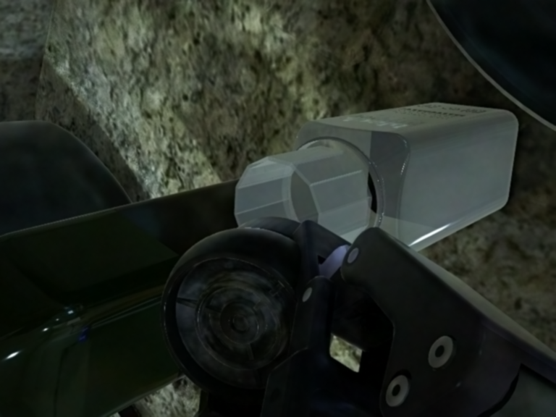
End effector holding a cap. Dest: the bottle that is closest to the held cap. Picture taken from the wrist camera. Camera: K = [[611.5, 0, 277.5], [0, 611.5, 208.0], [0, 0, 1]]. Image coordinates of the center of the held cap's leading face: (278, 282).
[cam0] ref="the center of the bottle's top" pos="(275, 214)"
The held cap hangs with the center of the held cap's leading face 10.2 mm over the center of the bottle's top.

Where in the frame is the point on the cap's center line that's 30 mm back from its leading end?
(245, 318)
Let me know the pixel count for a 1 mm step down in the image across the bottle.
2.8
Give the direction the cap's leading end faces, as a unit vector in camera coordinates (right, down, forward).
[0.33, -0.24, 0.91]
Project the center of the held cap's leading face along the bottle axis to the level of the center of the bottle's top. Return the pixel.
(297, 274)
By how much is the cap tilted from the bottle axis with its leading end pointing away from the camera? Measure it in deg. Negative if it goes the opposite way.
18.4
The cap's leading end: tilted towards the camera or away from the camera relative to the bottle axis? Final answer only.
Away
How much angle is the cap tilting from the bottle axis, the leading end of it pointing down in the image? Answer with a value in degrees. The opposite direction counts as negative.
-9.5
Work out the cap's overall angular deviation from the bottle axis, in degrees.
20.6°
